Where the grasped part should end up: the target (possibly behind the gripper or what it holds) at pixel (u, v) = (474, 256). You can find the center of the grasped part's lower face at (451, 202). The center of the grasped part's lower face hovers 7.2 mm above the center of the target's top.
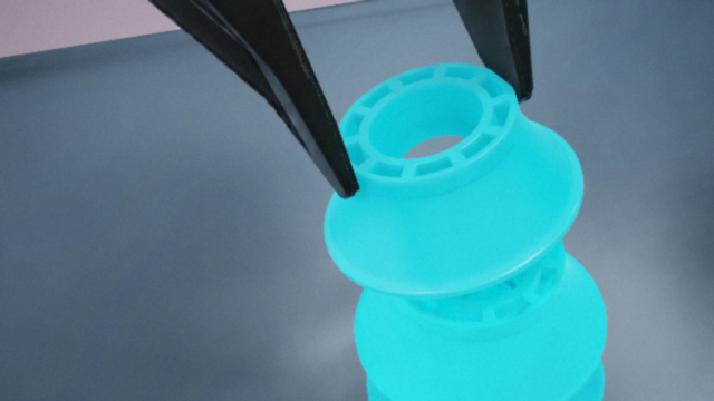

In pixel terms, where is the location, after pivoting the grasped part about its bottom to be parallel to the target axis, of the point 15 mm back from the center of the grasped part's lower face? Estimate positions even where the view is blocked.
(447, 157)
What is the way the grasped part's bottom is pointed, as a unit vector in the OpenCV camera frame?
[0.29, 0.73, 0.62]
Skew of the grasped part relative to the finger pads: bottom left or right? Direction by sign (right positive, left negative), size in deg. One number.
0
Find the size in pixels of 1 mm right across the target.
4.3
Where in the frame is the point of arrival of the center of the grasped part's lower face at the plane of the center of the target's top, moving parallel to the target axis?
(452, 222)
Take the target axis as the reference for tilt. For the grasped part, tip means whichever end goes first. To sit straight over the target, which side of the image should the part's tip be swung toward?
Left
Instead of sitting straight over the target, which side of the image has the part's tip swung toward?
Right
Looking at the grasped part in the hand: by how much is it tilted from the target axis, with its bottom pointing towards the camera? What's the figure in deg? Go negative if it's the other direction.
6
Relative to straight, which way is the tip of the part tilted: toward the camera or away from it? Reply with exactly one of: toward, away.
toward
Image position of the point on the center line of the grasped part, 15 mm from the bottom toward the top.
(435, 154)
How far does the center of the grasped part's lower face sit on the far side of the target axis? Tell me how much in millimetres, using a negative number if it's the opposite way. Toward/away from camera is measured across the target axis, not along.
11.3
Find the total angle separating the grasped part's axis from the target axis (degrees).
12
